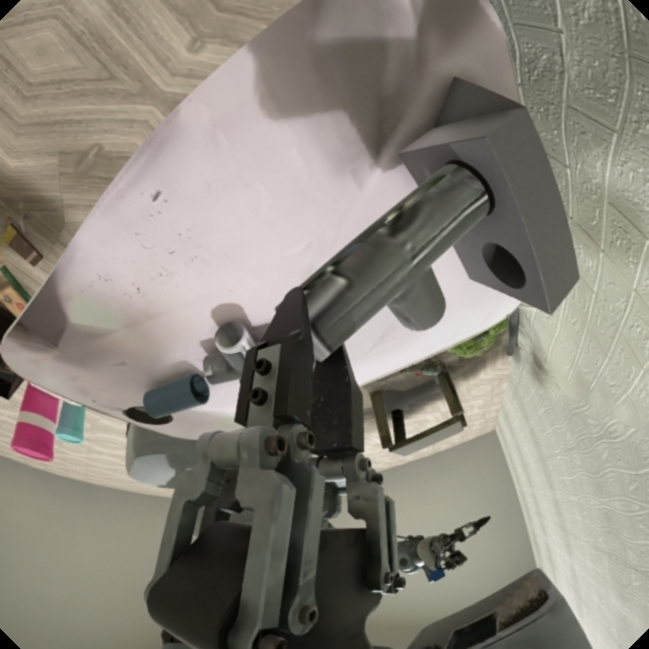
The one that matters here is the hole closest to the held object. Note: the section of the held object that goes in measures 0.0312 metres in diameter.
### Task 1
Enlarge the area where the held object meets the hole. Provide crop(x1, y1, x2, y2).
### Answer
crop(290, 90, 600, 400)
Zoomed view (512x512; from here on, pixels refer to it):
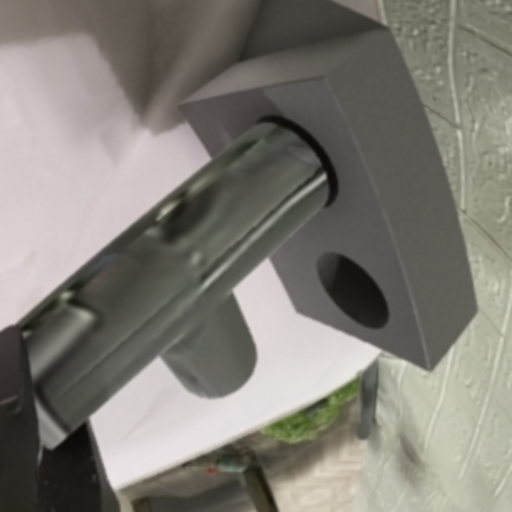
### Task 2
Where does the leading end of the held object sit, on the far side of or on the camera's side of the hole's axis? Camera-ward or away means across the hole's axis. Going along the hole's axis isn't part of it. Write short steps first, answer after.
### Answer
Leading end at (288,166), hole at (293,162)
Gap along the axis ≈ 0.4 mm
Pushed straight in, it lands at (289,165)
Its miss has a component of 5.7 px away from the camera
Scale that way ≈ 1.75 px/mm
Offset = 5.7 / 1.75 = 3.3 mm
=> far side
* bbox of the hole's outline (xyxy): [252, 114, 338, 207]
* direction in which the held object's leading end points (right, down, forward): [0.75, -0.66, -0.03]
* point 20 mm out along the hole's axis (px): (250,200)
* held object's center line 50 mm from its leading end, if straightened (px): (171,267)
